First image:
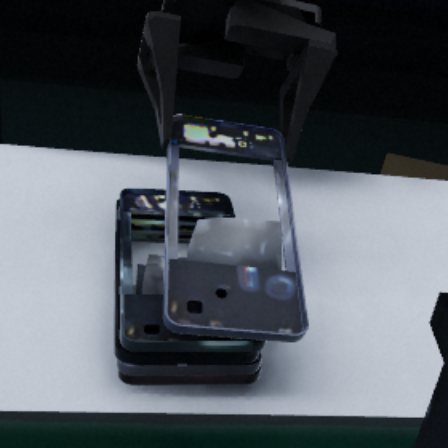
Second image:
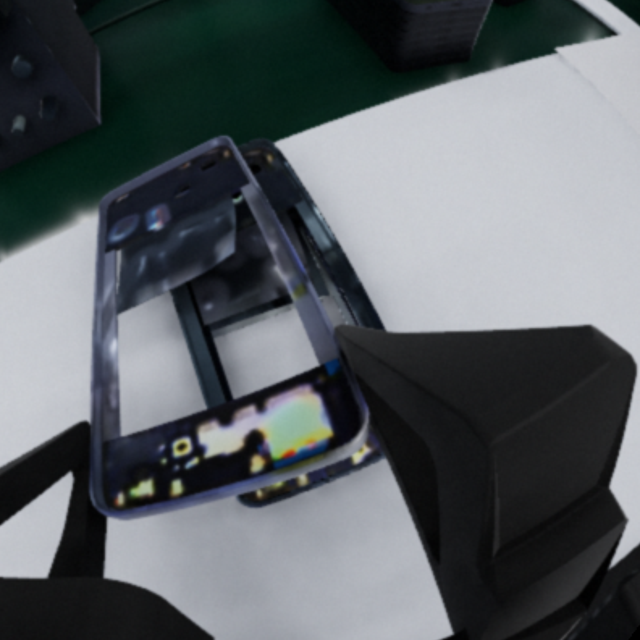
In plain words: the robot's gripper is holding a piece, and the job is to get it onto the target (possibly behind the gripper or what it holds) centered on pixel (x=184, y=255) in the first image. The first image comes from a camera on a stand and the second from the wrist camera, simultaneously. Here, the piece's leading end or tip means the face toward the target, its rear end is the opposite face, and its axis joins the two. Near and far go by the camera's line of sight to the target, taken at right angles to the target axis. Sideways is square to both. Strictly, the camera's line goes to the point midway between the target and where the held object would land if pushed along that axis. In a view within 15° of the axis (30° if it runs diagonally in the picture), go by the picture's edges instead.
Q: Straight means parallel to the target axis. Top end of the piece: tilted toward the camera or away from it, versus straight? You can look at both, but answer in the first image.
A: Toward

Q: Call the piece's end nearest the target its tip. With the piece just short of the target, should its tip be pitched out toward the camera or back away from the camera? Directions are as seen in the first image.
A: Out toward the camera

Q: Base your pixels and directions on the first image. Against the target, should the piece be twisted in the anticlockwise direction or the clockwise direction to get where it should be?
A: anticlockwise

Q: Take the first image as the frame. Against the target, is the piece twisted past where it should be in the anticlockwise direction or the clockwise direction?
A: clockwise

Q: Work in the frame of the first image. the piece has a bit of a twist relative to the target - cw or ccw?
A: cw

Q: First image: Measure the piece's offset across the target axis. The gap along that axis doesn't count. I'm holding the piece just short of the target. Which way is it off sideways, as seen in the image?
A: Right.

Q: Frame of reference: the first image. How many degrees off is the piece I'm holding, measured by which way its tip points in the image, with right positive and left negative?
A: -6°

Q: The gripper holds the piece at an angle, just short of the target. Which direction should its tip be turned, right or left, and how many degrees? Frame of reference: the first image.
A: Right, 6 degrees
